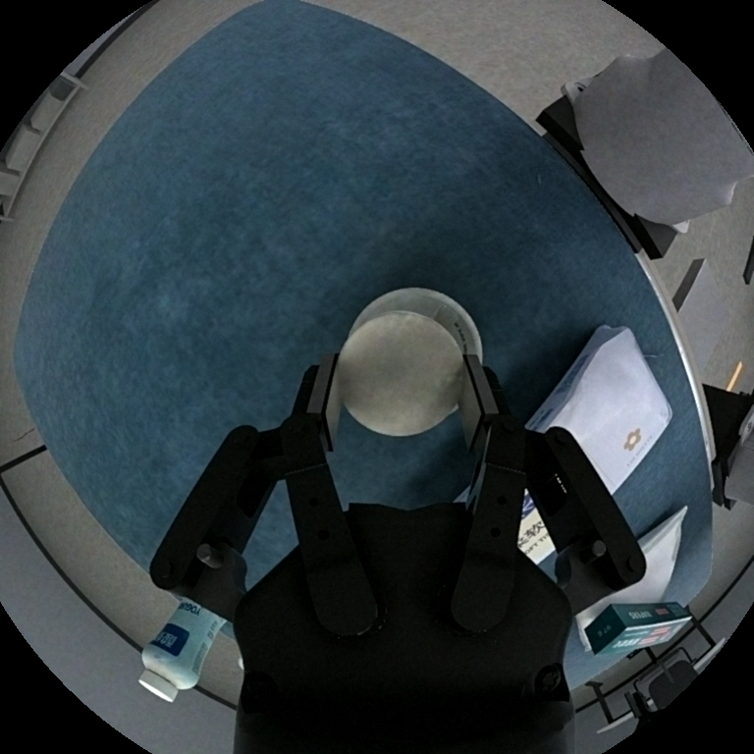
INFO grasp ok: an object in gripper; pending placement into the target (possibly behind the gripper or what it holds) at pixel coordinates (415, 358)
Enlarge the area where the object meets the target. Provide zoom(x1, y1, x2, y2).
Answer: zoom(200, 230, 480, 510)
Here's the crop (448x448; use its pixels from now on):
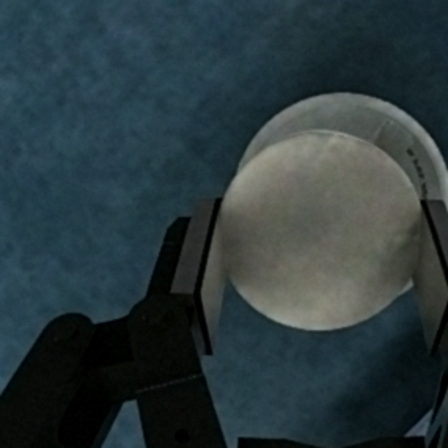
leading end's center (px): [318, 219]
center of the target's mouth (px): [344, 205]
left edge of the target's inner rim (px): [240, 205]
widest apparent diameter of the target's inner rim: 203 px
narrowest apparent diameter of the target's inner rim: 200 px
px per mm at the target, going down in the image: 3.0
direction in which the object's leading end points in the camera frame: [0.03, -0.29, 0.96]
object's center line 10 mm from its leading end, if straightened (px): [319, 224]
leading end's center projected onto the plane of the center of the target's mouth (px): [317, 212]
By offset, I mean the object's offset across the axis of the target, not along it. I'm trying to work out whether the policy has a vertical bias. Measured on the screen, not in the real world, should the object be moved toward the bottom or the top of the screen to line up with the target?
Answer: Top
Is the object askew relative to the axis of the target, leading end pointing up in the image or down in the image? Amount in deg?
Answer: 7° up
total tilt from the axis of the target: 7°
